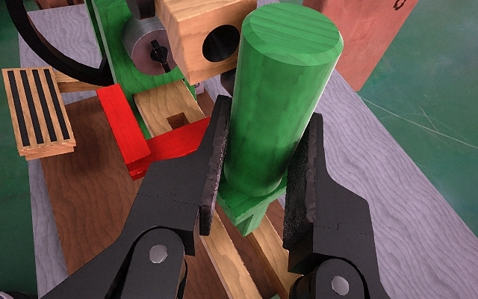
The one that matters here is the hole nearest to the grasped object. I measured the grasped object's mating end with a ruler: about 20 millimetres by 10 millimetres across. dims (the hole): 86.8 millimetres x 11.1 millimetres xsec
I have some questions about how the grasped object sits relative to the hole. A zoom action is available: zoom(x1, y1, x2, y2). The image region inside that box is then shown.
zoom(120, 69, 350, 299)
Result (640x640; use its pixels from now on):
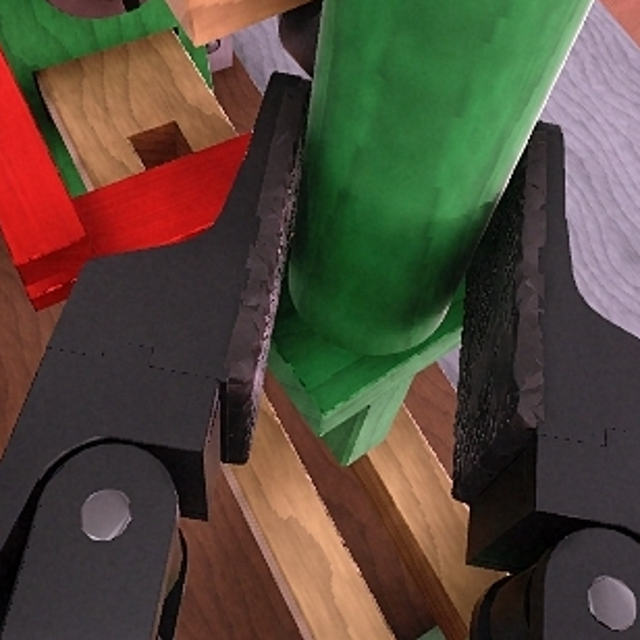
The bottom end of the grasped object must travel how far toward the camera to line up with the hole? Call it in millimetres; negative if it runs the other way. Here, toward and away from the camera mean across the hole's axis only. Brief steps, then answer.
Leading end at [332, 409], hole at [312, 420]
Gap along the axis ≈ 3.3 mm
Pushed straight in, it lands at [330, 414]
Its miss has a component of 9.9 px away from the camera
Scale that way ≈ 5.3 px/mm
Offset = 9.9 / 5.3 = 1.9 mm
=> 1.9
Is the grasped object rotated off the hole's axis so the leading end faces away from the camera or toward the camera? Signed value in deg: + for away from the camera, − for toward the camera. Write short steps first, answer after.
If it were straight, the grasped object would be seen about 19° from end-on
It's seen about 23° from end-on
Its tail end leans 23 - 19 = 4° away from the camera, so its leading end points toward the camera
=> -4
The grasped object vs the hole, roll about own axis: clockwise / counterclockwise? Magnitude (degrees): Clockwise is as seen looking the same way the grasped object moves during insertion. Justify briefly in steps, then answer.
Across its leading end, its midline runs from [300, 366] to [365, 454]
Matched to the hole, that would run from [305, 363] to [360, 457]
So it's rolled about 6° counterclockwise
=> counterclockwise, 6°
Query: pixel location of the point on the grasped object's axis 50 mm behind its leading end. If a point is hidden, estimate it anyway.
[376, 258]
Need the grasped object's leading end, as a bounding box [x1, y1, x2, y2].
[278, 353, 387, 470]
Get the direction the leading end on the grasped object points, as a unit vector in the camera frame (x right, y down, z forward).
[-0.11, 0.58, 0.81]
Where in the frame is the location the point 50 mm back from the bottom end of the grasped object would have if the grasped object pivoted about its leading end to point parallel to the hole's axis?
[369, 281]
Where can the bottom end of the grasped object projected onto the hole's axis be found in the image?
[313, 414]
